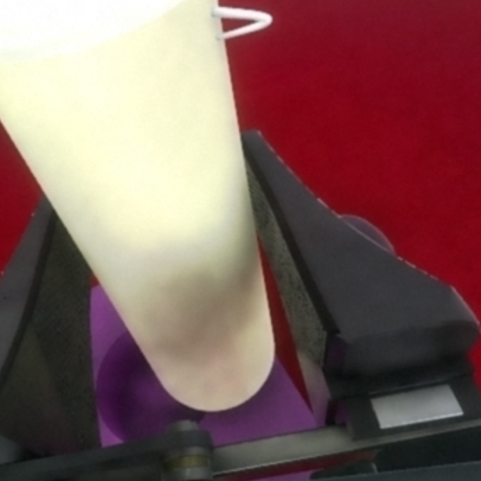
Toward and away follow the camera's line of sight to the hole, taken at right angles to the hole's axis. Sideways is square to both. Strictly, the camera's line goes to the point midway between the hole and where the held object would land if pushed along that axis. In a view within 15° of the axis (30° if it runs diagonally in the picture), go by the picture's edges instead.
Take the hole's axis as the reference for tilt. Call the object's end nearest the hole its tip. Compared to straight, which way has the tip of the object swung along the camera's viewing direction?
Toward the camera
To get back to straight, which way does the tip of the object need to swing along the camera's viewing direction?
Away from the camera
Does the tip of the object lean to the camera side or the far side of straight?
It leans to the camera side, by 4°.
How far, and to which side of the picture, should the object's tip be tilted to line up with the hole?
2° to the right
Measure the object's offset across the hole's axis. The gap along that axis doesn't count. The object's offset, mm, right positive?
26.5 mm
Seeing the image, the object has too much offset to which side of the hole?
The right
